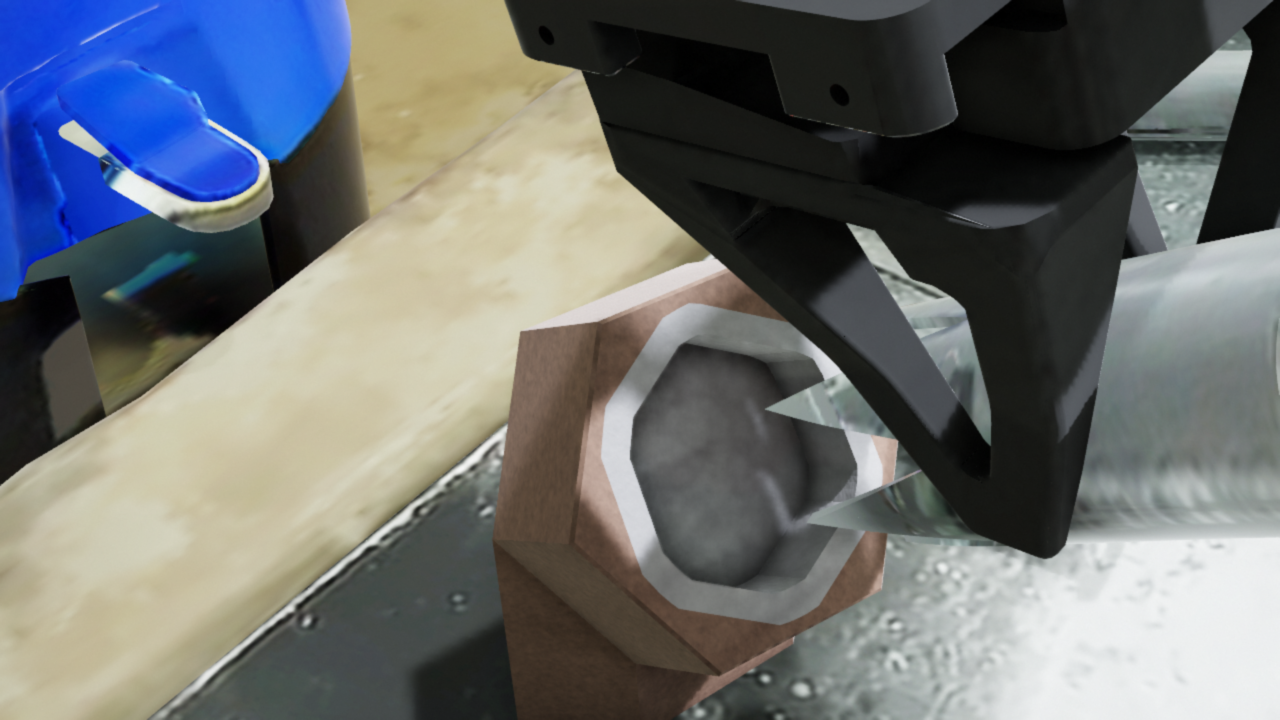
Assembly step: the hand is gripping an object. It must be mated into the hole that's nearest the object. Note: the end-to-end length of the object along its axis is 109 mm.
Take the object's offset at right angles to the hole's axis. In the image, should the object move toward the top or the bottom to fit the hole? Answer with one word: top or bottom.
bottom
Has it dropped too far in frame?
No
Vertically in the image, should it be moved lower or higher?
Lower
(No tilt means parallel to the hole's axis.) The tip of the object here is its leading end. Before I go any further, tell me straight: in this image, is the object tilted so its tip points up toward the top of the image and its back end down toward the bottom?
No
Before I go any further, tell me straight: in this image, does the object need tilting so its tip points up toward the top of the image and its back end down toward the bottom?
Yes
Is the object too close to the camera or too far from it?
Too far
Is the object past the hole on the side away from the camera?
Yes
